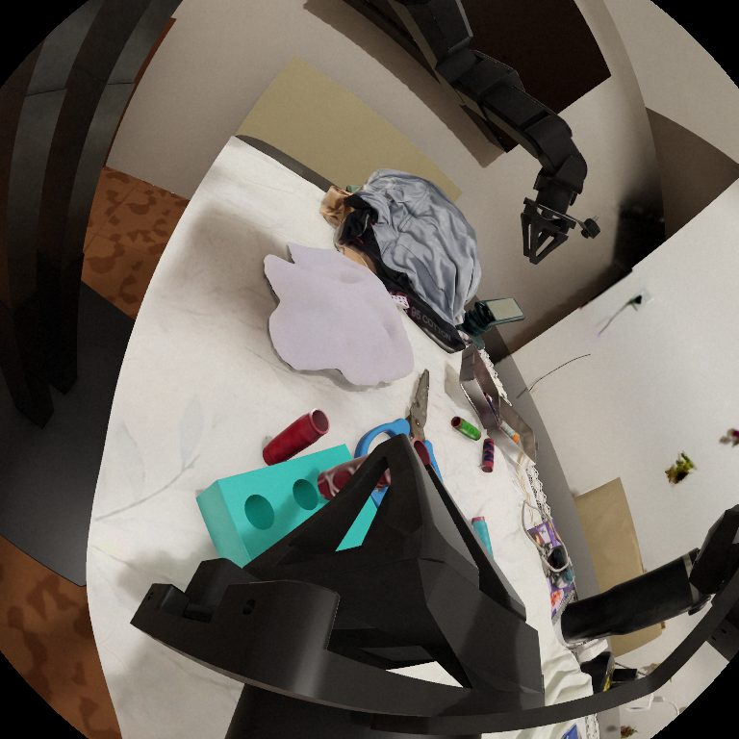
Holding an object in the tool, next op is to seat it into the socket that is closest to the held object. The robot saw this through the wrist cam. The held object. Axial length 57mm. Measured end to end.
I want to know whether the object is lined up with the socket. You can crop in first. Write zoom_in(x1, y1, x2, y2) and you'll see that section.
zoom_in(260, 440, 360, 540)
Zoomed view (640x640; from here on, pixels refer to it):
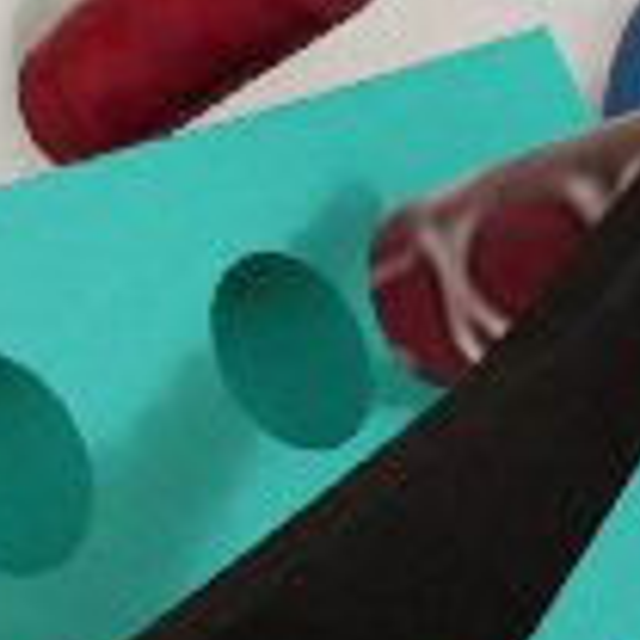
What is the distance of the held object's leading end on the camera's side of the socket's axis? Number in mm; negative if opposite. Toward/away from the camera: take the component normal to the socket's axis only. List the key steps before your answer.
Leading end at (429, 296), socket at (293, 350)
Gap along the axis ≈ 10.3 mm
Pushed straight in, it lands at (356, 329)
Its miss has a component of 66.2 px away from the camera
Scale that way ≈ 9.75 px/mm
Offset = 66.2 / 9.75 = 6.8 mm
=> -6.8
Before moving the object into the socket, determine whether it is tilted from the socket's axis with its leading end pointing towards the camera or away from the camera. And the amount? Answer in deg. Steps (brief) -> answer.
If it were straight, the object would be seen about 40° from end-on
It's seen about 43° from end-on
Its back end leans 43 - 40 = 3° away from the camera, so its leading end points towards the camera
=> 3 degrees towards
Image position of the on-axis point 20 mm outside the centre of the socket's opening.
(438, 283)
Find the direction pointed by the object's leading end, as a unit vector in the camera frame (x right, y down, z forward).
[-0.74, 0.43, 0.52]
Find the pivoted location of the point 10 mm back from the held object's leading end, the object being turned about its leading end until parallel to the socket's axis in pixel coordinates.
(505, 260)
